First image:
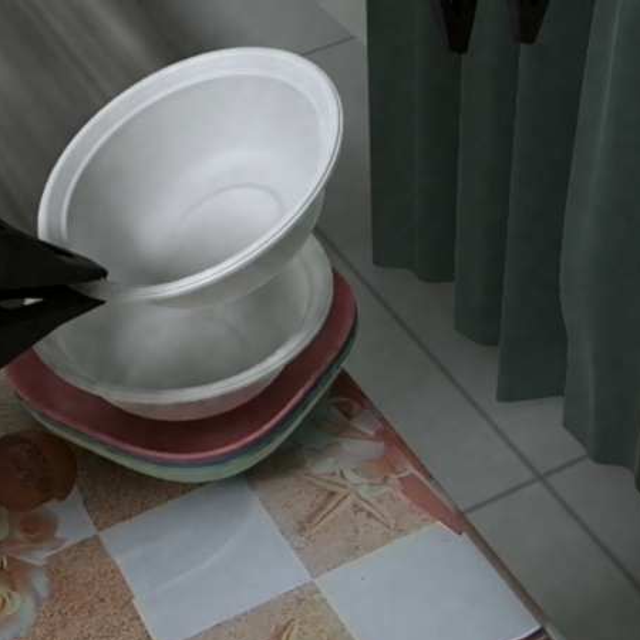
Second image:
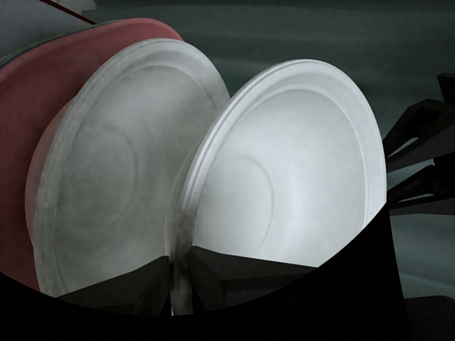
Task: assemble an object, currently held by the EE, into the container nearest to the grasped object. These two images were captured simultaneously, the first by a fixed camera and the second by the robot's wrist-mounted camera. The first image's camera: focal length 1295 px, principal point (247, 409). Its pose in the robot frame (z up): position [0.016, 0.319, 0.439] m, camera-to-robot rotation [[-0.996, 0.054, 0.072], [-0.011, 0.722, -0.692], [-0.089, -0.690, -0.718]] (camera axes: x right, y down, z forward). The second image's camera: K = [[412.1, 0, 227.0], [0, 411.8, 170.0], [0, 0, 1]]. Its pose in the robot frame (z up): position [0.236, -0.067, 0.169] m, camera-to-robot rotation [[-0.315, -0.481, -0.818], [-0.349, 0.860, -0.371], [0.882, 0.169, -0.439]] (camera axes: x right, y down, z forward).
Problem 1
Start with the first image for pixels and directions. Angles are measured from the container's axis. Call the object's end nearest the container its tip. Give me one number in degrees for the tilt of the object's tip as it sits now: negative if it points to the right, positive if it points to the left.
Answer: -18°
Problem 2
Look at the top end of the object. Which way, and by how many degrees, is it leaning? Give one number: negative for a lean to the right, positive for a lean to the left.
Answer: +18°
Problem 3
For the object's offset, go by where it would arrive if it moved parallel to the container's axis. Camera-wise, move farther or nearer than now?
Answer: Nearer
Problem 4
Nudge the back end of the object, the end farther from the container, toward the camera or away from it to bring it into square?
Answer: Away from it
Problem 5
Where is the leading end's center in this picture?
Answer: (223, 233)
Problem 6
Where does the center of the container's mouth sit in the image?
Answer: (177, 286)
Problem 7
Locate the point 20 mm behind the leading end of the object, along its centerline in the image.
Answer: (205, 203)
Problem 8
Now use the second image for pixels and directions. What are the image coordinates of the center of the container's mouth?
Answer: (171, 198)
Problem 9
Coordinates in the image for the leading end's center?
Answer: (234, 211)
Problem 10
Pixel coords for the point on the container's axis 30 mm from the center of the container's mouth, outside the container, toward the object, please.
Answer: (230, 212)
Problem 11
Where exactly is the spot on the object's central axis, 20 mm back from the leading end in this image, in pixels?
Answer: (266, 219)
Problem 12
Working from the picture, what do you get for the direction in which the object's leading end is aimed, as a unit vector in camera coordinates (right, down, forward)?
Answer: [-0.70, -0.12, 0.70]
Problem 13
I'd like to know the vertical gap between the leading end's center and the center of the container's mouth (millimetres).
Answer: 21.1
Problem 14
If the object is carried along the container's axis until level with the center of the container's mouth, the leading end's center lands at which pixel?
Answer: (197, 202)
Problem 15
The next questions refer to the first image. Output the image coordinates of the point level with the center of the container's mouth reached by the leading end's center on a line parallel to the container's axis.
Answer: (228, 271)
